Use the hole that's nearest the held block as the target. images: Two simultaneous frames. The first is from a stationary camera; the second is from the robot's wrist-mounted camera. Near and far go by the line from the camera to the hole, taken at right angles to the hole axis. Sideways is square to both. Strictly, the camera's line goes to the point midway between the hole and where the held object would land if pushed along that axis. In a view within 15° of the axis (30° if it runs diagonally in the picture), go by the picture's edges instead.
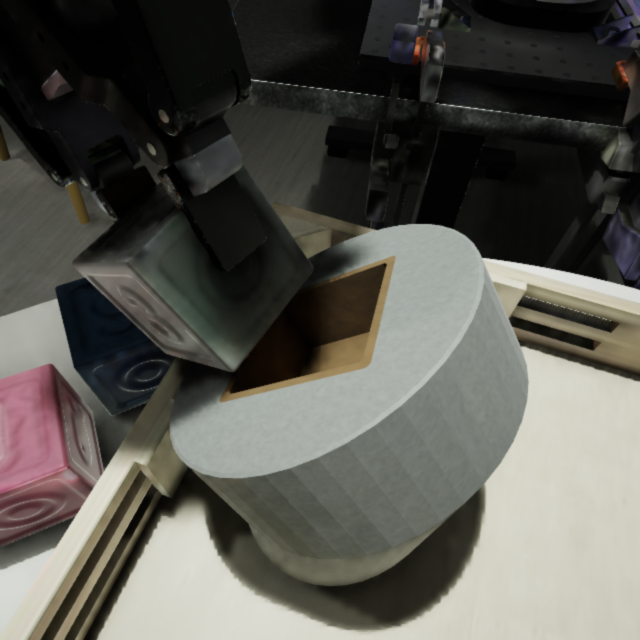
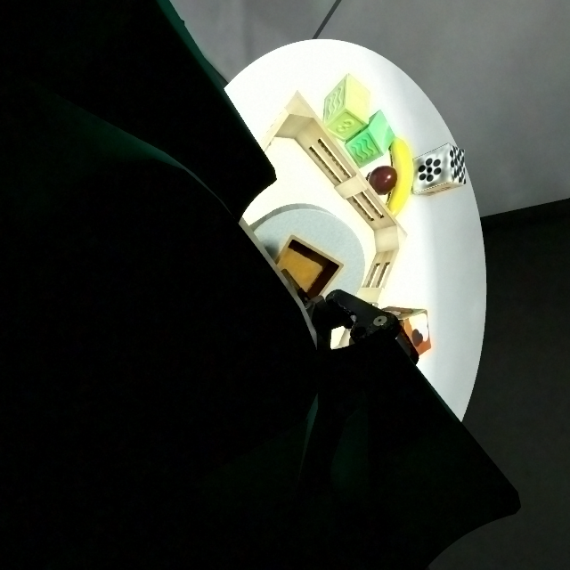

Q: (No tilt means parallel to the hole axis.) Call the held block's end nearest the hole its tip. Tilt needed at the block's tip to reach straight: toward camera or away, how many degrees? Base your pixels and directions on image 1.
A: Toward, 5.8°
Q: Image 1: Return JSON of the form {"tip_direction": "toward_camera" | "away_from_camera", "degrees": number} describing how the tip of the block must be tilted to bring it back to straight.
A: {"tip_direction": "toward_camera", "degrees": 5.8}
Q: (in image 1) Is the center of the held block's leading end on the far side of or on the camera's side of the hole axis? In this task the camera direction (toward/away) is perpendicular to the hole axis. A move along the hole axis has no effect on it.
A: Far side
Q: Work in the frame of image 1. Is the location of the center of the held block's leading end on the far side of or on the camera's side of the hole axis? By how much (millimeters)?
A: 28 mm to the far side
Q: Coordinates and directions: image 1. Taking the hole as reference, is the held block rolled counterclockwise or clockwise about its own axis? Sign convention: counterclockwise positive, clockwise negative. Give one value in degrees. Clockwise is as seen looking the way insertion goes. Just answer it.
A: -24.6
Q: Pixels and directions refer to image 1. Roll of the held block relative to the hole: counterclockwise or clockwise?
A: Clockwise
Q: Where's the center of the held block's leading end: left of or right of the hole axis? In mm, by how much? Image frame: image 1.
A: 20 mm left
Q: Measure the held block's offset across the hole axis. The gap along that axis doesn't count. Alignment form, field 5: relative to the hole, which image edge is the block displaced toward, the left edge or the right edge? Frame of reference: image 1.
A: Left edge
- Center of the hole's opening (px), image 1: (311, 325)
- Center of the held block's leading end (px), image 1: (238, 313)
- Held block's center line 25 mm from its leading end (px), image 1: (200, 270)
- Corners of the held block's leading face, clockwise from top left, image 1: (241, 269), (316, 269), (235, 374), (166, 355)
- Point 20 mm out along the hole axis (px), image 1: (282, 285)
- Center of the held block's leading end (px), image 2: (279, 300)
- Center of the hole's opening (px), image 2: (302, 275)
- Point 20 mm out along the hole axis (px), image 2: (304, 283)
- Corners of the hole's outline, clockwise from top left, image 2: (292, 238), (340, 265), (310, 306), (265, 283)
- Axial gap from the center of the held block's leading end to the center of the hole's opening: 11 mm
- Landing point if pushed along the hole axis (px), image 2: (279, 295)
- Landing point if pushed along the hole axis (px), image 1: (253, 332)
